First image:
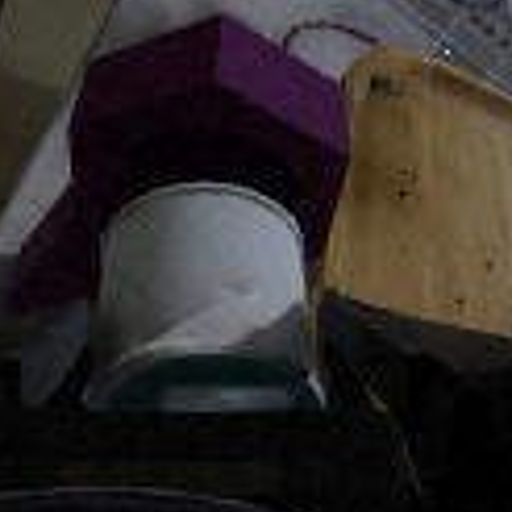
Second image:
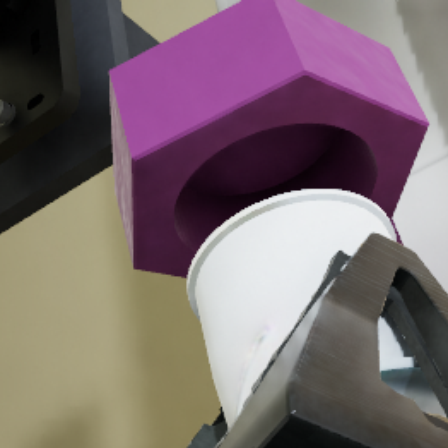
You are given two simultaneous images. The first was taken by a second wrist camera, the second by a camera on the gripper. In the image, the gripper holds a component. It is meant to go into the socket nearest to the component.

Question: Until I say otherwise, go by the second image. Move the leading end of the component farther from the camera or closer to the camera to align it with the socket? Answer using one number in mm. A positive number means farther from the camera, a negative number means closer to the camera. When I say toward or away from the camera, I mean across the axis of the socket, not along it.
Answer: 5.0

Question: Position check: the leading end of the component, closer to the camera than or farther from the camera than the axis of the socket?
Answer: Closer

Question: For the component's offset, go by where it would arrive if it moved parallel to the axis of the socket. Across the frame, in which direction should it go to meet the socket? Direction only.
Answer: right

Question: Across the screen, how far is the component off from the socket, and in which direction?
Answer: 2.3 mm to the left

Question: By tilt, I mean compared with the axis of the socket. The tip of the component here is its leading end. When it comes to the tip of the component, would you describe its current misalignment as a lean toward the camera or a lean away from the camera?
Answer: Away
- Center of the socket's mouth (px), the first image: (203, 199)
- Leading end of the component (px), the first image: (201, 256)
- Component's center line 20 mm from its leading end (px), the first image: (202, 321)
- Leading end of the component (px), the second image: (293, 268)
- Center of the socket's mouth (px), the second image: (278, 200)
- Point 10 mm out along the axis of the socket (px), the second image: (290, 232)
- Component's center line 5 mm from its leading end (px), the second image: (299, 284)
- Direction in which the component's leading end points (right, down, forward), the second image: [-0.29, -0.73, 0.61]
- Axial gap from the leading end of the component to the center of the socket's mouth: 22.9 mm
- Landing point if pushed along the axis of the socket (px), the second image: (265, 192)
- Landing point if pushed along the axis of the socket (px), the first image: (210, 186)
